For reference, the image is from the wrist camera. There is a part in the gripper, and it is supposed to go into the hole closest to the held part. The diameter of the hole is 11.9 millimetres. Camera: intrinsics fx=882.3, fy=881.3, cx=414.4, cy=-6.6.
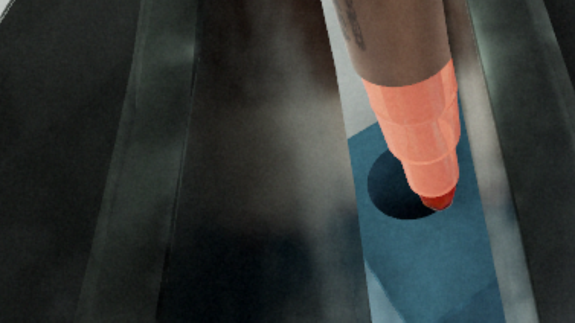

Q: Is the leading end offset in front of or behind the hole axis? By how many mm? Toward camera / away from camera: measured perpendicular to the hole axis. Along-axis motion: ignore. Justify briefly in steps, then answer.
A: Leading end at (442,205), hole at (412,178)
Gap along the axis ≈ 3.1 mm
Pushed straight in, it lands at (445,218)
Its miss has a component of 47.6 px toward the viewer
Scale that way ≈ 6.84 px/mm
Offset = 47.6 / 6.84 = 7.0 mm
So: in front, 7.0 mm
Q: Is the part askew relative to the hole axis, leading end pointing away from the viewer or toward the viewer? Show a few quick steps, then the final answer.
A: Leading end at (442,205)
30 mm back along its center line: (398,23)
If it were straight, that would be at (400,41)
The difference has a component of 18.6 px away from the viewer
At about 7.41 px/mm, that's 18.6 / 7.41 = 2.5 mm
Its rear end leans asin(2.5 / 30) = 5° that way, so its leading end points toward the viewer
So: toward
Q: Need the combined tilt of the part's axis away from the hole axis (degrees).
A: 5°
